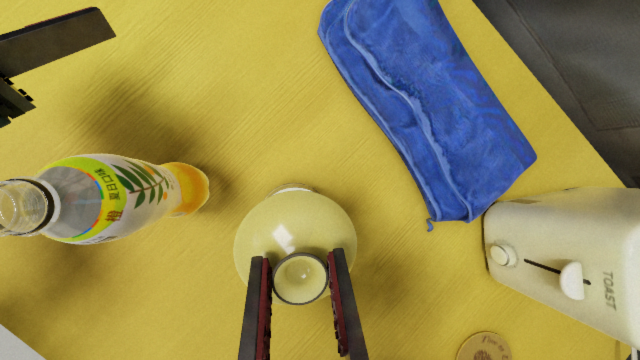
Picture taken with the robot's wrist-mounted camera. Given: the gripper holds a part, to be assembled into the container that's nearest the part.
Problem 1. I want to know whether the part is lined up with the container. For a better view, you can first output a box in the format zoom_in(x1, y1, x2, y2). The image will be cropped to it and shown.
zoom_in(170, 90, 440, 360)
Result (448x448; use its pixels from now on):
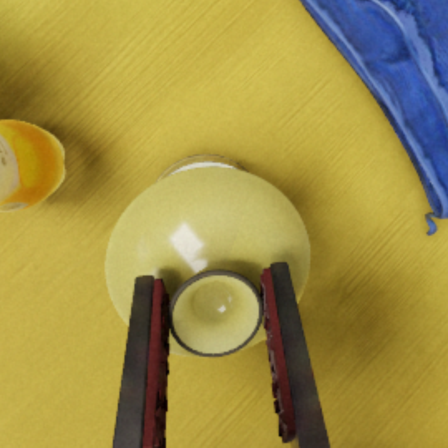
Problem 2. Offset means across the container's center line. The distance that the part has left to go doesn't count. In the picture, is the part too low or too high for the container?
It's too high in the picture.
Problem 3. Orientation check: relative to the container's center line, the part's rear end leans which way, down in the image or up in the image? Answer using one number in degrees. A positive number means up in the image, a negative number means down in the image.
-9
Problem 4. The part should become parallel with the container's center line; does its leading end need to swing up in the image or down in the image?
Down
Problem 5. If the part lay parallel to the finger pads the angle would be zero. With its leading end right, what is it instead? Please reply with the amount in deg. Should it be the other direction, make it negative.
-3
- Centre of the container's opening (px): [207, 224]
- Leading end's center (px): [211, 264]
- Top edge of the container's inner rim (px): [207, 163]
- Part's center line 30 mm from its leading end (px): [216, 313]
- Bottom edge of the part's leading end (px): [211, 354]
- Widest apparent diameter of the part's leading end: 205 px
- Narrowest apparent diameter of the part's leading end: 186 px
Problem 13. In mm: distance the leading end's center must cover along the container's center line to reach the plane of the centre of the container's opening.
Unclear when looking along the axis: about 115 to 143 mm. A look from the side would settle it.
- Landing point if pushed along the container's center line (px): [209, 206]
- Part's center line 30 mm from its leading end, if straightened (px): [213, 297]
